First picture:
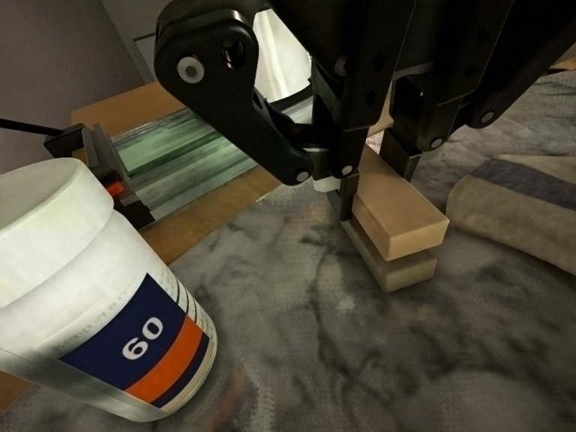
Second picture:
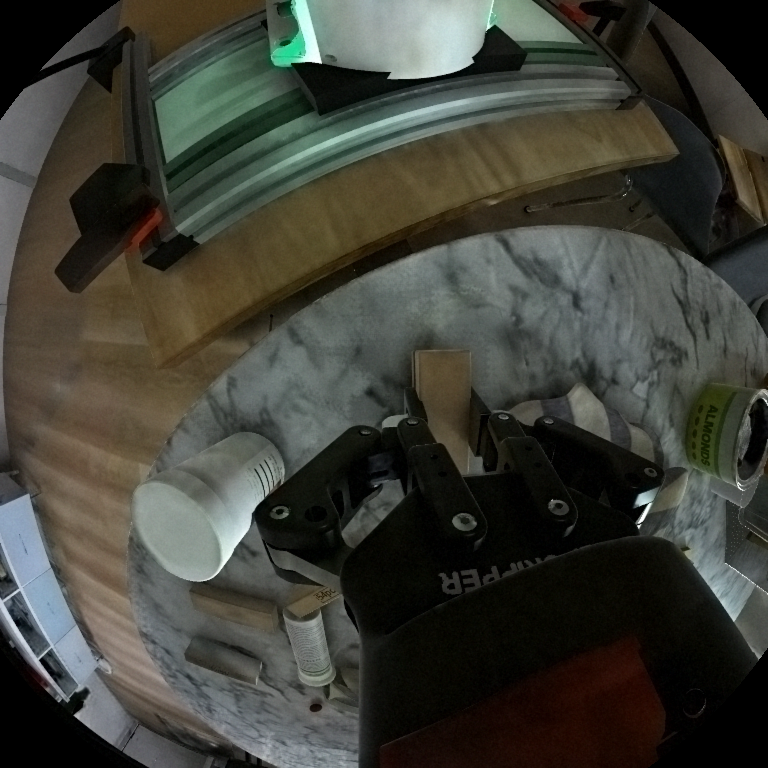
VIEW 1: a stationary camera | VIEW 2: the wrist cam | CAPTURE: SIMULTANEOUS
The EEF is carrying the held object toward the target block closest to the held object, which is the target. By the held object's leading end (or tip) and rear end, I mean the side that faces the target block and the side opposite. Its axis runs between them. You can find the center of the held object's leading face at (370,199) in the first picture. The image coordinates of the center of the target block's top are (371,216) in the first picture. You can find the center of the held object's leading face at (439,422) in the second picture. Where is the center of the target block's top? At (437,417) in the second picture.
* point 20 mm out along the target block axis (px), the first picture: (370,186)
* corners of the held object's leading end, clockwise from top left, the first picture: (323,169), (360,158), (442,244), (385,262)
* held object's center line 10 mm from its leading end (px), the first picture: (371,184)
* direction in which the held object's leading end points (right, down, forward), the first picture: [0.17, 0.71, 0.68]
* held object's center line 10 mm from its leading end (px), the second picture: (443,428)
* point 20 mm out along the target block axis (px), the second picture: (443,425)
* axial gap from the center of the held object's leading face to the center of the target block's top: 12.2 mm
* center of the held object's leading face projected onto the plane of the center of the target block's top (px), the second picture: (436,418)
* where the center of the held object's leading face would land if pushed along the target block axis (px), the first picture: (370,217)
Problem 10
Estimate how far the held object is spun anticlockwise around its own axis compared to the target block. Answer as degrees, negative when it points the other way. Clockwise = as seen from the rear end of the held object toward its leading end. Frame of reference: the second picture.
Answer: 0
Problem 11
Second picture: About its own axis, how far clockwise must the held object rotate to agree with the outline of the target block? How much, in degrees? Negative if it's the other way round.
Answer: 0
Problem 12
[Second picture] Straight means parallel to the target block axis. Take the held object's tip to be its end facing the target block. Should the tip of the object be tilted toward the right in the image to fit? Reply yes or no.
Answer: yes
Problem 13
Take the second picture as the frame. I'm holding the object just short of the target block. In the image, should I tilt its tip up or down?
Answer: Down
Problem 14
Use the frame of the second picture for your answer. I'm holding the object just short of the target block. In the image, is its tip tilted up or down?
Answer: Up
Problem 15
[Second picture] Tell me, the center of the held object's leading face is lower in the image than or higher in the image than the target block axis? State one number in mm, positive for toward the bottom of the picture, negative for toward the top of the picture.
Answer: 0.4
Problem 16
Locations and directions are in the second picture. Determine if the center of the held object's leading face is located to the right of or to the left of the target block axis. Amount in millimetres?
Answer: 0.5 mm left
